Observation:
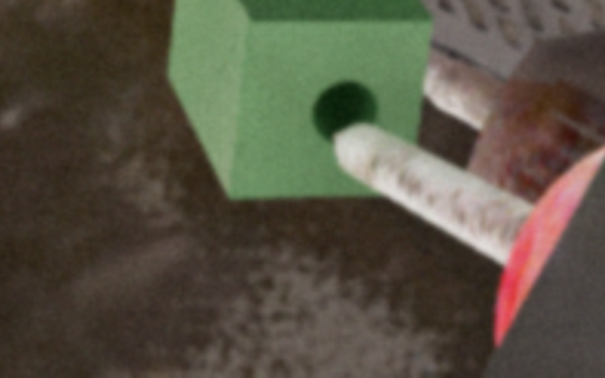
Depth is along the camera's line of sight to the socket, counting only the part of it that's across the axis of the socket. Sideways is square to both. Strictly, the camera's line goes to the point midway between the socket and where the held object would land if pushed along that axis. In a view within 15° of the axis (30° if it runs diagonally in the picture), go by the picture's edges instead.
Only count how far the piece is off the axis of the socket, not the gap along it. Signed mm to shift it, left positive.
-1.7 mm
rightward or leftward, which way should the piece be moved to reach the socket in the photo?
rightward
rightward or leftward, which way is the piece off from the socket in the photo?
leftward
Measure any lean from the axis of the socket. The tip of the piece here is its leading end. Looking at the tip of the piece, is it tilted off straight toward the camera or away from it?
Away
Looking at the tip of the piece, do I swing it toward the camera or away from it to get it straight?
Toward
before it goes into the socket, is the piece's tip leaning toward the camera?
no
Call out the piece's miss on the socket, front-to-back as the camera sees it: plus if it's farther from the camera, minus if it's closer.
+0.8 mm
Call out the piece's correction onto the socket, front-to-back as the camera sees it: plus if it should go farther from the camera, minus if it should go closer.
-0.8 mm
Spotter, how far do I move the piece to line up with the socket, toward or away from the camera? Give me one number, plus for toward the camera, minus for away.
+0.8 mm
